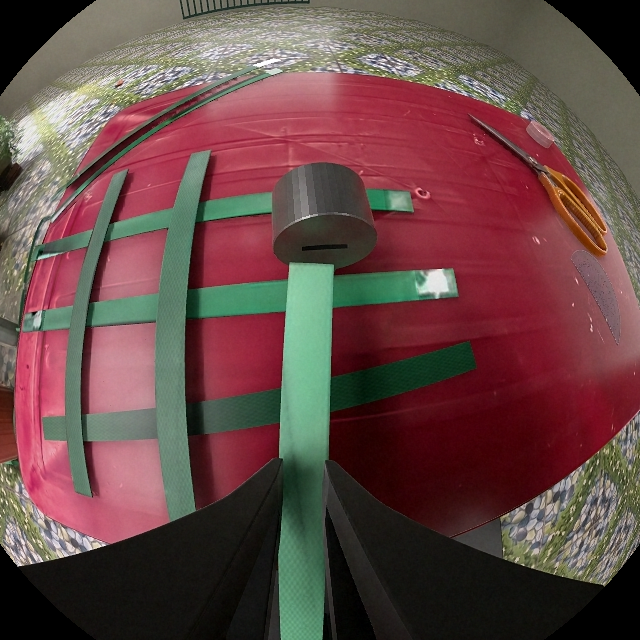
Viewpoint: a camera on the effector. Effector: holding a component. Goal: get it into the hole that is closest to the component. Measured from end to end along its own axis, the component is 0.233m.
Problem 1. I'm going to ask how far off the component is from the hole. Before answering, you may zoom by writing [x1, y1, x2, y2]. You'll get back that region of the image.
[230, 200, 440, 410]
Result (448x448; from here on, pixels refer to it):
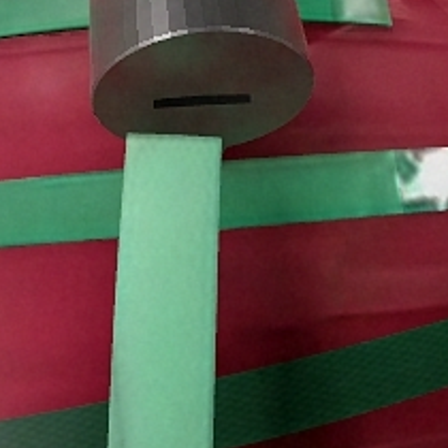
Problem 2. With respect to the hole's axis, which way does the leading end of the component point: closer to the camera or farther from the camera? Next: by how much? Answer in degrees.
farther, 1°
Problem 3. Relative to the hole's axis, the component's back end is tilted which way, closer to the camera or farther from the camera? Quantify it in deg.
closer, 1°
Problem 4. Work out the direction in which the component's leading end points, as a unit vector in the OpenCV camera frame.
[0.03, -0.95, 0.30]
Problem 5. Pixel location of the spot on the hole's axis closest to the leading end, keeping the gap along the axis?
[209, 142]
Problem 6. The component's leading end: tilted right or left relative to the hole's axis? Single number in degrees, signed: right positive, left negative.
7
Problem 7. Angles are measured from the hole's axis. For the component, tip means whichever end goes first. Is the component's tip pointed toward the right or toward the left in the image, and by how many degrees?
Toward the right, 7°
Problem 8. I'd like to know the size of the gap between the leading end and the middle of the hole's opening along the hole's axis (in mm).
9 mm
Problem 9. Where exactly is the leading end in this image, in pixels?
[174, 136]
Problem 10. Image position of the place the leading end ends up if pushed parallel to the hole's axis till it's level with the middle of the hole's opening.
[169, 92]
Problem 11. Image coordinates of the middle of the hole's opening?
[204, 100]
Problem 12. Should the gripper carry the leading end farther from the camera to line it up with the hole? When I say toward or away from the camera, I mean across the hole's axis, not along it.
yes
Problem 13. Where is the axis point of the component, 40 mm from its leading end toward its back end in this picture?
[164, 375]
